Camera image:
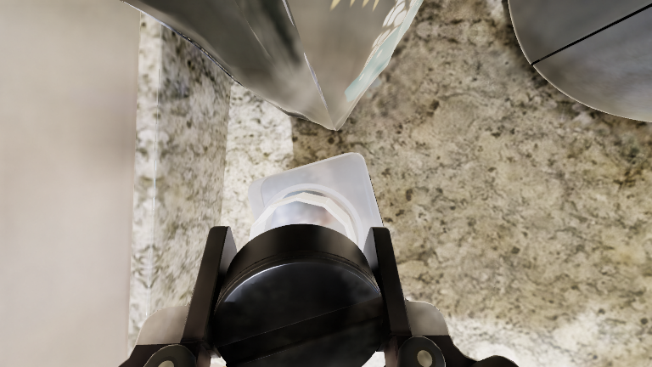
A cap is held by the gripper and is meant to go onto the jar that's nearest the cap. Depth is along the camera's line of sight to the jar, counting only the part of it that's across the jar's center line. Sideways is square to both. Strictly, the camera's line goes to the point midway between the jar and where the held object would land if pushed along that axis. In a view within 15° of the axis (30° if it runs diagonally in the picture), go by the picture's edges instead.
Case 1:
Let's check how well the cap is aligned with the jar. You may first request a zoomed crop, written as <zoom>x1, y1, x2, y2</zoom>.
<zoom>200, 77, 490, 367</zoom>
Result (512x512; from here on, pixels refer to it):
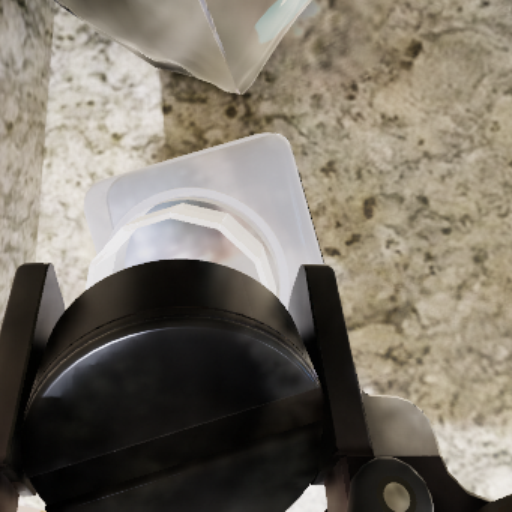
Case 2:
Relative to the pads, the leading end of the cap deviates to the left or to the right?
Left
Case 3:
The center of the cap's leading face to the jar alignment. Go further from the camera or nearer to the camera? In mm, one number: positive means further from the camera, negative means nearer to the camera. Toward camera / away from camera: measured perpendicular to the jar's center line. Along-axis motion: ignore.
-5
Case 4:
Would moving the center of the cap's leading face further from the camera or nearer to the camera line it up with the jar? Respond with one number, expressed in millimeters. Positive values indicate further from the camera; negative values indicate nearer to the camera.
-5
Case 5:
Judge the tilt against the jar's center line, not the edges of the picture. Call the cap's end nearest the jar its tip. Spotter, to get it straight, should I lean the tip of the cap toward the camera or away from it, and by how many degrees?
Away from the camera, 7°
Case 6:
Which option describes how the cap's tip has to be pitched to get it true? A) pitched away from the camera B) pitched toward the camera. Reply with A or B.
A
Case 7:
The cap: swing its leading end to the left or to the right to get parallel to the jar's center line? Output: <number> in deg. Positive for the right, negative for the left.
19
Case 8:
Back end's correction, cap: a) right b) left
b
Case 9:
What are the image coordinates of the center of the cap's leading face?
[176, 370]
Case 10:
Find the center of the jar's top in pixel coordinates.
[175, 310]
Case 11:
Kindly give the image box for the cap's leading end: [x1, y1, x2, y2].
[44, 256, 301, 465]
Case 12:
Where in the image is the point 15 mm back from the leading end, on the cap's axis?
[178, 427]
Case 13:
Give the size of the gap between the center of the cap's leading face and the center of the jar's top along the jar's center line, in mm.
16
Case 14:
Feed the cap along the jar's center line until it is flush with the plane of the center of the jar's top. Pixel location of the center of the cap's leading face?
[190, 339]
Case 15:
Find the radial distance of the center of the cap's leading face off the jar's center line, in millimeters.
8
